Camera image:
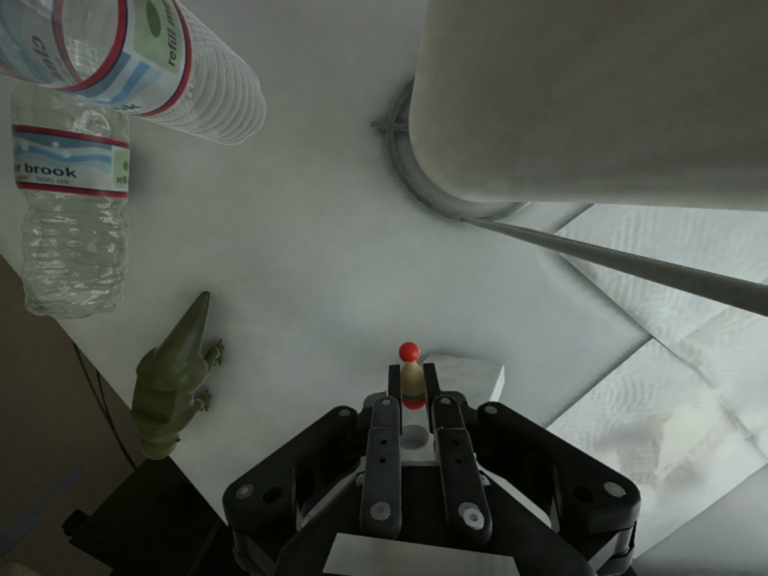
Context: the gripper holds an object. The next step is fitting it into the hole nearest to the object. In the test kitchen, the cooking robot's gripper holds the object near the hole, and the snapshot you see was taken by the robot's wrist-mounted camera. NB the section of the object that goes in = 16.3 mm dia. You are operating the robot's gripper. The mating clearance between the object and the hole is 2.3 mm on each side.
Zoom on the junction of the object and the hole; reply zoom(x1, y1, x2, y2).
zoom(320, 260, 510, 450)
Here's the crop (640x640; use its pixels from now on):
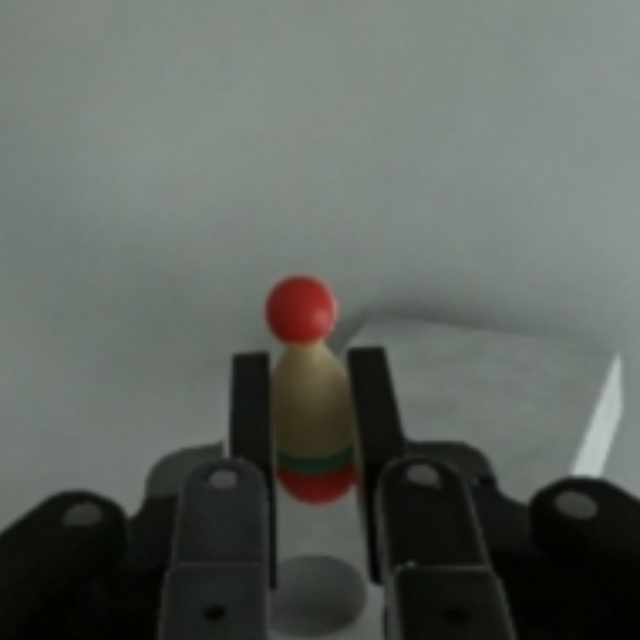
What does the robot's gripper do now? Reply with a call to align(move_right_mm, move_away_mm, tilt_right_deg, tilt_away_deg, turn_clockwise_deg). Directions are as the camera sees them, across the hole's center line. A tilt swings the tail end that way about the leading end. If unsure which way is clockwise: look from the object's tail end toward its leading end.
align(-3.8, 0.5, -1, 1, 0)
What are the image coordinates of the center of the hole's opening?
(309, 594)
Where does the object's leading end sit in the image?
(318, 484)
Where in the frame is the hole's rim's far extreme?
(305, 554)
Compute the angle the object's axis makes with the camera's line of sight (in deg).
53°
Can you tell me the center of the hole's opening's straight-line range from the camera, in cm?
21.3 cm
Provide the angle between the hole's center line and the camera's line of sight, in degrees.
49°
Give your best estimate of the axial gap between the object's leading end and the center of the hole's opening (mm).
23.0 mm
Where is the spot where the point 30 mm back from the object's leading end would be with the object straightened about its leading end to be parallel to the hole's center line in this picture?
(300, 329)
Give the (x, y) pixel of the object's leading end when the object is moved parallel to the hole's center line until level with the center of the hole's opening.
(330, 594)
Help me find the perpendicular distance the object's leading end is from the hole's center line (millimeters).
3.9 mm
